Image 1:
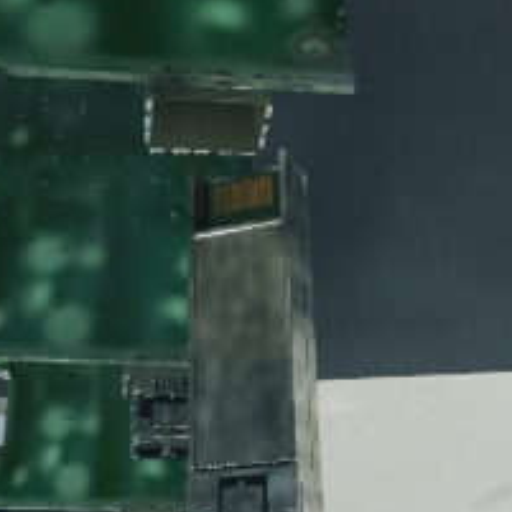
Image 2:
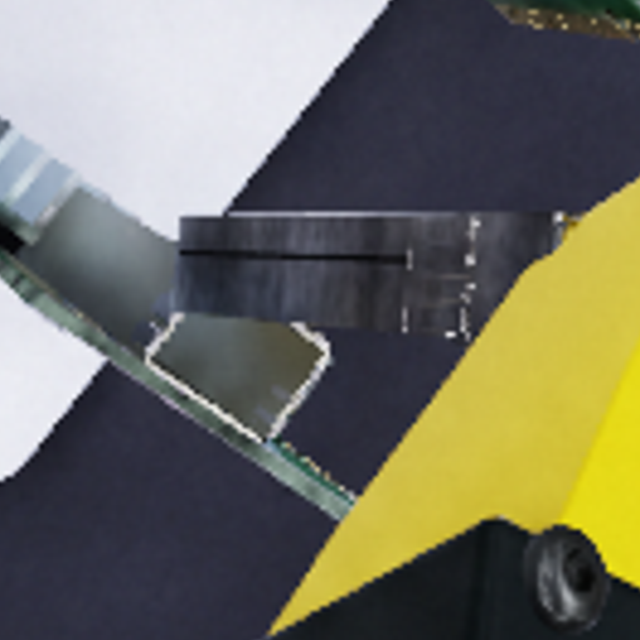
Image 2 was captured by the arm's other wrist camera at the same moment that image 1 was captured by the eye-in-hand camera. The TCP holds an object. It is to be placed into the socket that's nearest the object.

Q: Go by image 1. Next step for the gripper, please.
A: Swing the object's rear end 11° nearer to the camera, pivoting on its leading end. Turn it 30° clockwise, as seen from its rear end. Shift the object 5 mm to the left and 7 mm nearer to the camera. Then push it straight in.
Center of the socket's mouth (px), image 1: (206, 126)
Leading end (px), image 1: (247, 167)
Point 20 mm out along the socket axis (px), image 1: (209, 259)
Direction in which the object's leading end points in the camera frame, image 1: [-0.01, -0.93, 0.38]
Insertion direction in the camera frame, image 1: [-0.02, -0.84, 0.55]
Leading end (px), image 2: (240, 266)
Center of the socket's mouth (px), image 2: (240, 356)
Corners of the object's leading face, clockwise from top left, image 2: (175, 214), (313, 224), (303, 317), (163, 311)
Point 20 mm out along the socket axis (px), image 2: (325, 414)
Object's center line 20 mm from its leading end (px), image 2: (352, 271)
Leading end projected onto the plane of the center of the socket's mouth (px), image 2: (236, 264)
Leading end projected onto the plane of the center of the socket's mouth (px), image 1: (246, 159)
